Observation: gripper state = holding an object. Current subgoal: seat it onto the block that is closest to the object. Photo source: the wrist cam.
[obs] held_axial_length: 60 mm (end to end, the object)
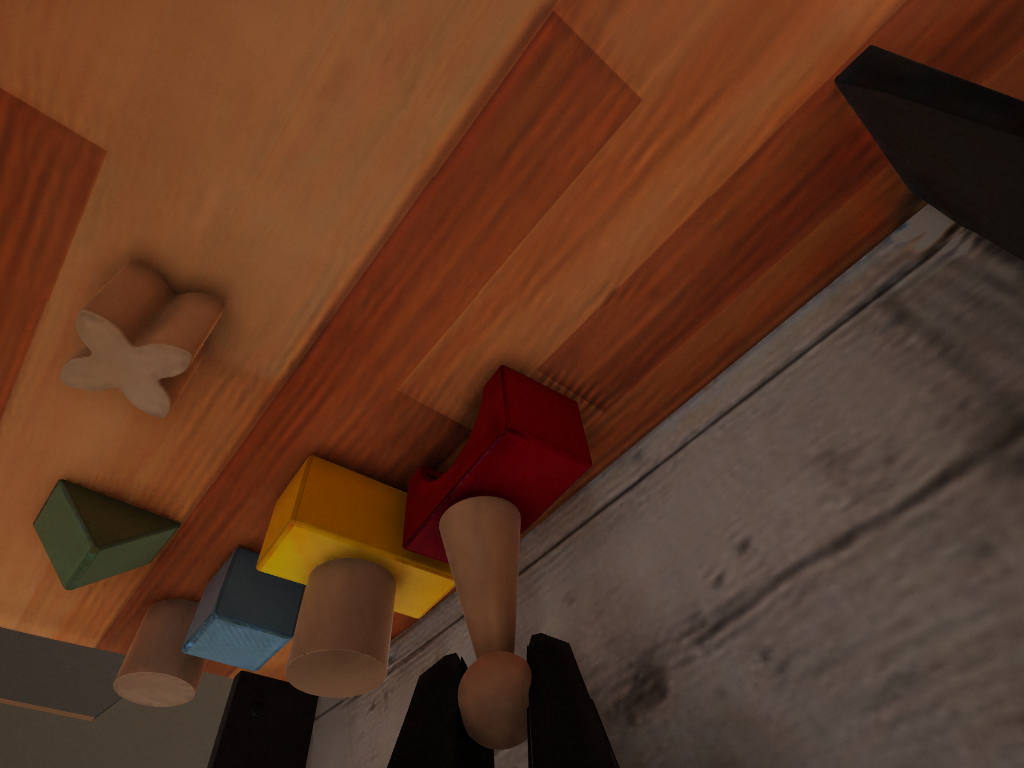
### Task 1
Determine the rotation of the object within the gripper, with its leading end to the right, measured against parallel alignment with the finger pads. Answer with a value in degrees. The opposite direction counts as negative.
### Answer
-1
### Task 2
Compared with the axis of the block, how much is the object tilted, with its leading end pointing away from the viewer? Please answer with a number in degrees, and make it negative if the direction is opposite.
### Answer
-1
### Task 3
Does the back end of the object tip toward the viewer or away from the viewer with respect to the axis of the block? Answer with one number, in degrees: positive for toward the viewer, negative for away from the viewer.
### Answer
-1
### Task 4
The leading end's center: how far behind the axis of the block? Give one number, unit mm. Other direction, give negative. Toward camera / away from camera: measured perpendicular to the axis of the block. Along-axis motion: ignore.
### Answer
2.0
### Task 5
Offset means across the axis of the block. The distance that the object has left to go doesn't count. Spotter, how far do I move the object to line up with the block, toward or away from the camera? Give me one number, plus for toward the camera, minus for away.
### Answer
+2.0 mm
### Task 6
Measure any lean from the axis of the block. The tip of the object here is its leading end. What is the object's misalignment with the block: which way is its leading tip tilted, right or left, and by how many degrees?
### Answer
Left, 4 degrees
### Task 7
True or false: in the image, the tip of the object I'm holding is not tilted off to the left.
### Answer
False
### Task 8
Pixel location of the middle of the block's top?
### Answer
(492, 510)
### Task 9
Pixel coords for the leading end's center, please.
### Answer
(480, 521)
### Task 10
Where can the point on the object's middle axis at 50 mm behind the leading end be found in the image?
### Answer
(500, 697)
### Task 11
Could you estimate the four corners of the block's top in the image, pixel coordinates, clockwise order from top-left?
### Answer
(507, 427), (594, 467), (480, 576), (400, 550)
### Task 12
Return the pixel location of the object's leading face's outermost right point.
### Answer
(520, 517)
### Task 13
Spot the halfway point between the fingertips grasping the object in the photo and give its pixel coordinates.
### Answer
(509, 675)
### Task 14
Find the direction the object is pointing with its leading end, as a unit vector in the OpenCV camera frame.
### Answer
[-0.14, -0.63, 0.76]
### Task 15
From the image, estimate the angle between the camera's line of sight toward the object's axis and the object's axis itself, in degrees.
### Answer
53 degrees
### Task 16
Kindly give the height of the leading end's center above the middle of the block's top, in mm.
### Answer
2.3 mm
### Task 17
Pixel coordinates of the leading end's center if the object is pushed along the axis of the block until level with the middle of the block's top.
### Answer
(479, 515)
